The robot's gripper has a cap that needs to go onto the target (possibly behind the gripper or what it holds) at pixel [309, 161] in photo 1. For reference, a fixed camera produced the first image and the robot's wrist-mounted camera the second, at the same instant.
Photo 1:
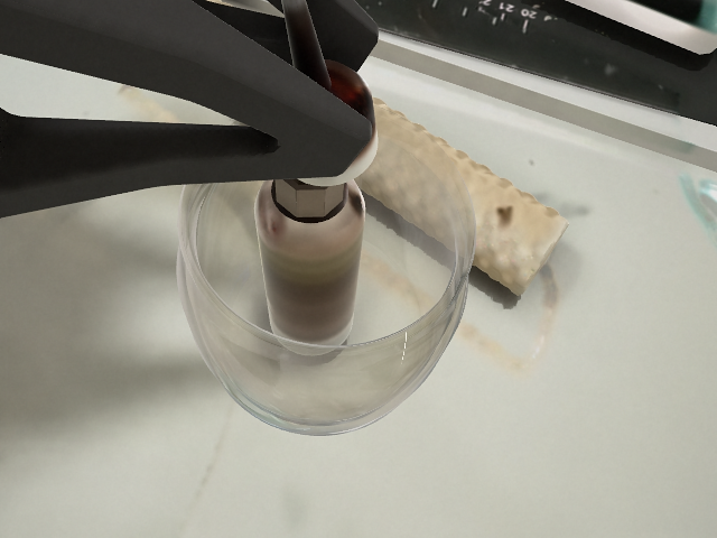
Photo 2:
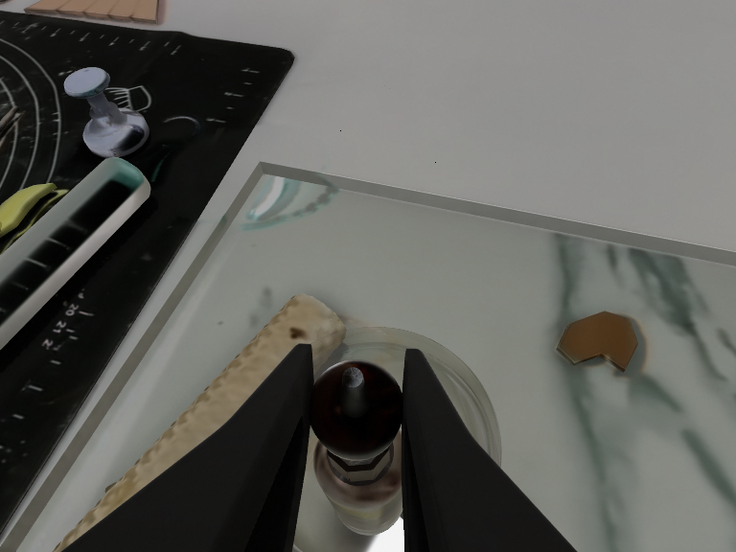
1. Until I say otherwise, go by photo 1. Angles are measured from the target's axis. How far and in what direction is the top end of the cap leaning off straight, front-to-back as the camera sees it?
3° toward the camera

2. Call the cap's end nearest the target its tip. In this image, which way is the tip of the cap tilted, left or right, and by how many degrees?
Right, 10 degrees

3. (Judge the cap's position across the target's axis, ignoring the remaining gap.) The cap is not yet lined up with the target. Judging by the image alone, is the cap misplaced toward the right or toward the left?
Toward the right

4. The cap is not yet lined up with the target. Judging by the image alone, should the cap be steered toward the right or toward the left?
Toward the left
